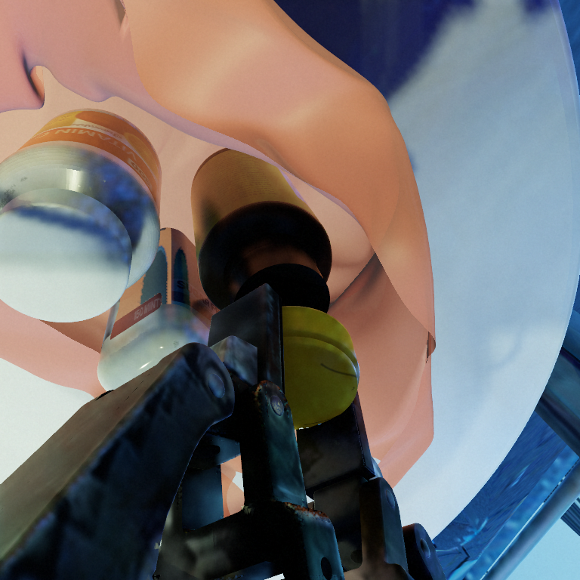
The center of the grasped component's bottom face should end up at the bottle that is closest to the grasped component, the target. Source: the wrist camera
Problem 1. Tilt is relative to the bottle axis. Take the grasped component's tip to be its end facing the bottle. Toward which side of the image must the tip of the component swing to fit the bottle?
Left
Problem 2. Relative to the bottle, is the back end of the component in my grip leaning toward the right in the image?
No
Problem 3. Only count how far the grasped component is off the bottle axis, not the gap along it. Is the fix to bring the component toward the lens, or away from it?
Toward the lens, 11.7 mm.
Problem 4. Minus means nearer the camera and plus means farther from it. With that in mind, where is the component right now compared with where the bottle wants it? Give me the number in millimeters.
+11.7 mm
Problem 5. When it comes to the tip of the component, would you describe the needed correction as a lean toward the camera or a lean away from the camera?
Away
